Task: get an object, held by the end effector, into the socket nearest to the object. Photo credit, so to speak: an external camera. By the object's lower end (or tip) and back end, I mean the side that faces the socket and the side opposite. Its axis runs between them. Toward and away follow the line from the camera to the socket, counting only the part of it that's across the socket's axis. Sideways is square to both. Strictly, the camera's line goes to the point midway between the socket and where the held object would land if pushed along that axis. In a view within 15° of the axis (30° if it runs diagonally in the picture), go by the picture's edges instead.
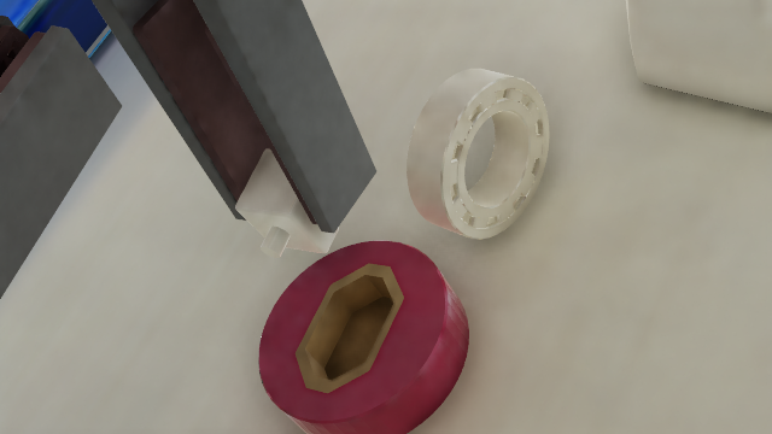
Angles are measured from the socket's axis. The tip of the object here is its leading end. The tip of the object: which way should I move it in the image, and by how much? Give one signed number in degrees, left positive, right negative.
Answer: 3°

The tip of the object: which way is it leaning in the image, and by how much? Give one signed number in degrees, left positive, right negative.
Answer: -3°

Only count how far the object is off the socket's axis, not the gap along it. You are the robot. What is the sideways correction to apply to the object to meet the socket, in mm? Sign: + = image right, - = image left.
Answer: -9.8 mm

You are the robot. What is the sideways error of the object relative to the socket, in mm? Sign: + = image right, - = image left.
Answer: +9.8 mm

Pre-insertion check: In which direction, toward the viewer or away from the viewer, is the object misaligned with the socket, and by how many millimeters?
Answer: Away from the viewer, 9.6 mm

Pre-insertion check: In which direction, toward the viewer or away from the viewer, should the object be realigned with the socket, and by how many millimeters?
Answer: Toward the viewer, 9.6 mm

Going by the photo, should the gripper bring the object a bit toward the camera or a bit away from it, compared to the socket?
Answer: A bit toward the camera, 9.6 mm.

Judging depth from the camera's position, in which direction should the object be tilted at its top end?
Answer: Away from the camera's position

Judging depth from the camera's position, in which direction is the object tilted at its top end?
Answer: Toward the camera's position

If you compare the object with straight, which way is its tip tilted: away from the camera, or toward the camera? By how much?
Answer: Away from the camera, 2 degrees
